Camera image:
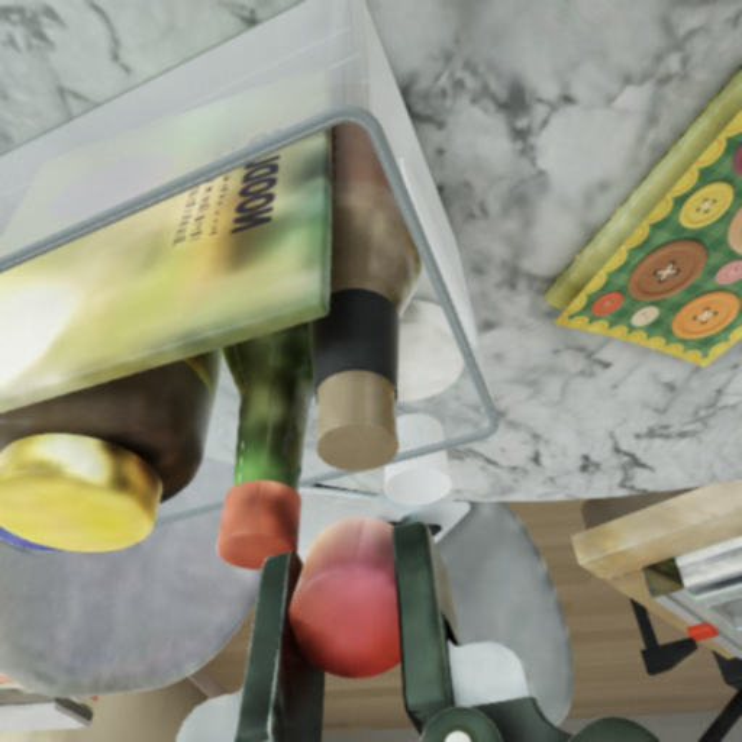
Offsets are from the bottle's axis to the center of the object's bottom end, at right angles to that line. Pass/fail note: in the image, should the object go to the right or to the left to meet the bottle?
To the left
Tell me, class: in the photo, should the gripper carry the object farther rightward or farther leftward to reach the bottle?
It should carry it farther leftward.
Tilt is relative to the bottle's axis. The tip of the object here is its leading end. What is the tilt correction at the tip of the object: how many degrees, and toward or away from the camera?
32° toward the camera
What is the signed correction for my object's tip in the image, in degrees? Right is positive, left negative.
-5°
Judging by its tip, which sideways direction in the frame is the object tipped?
Right
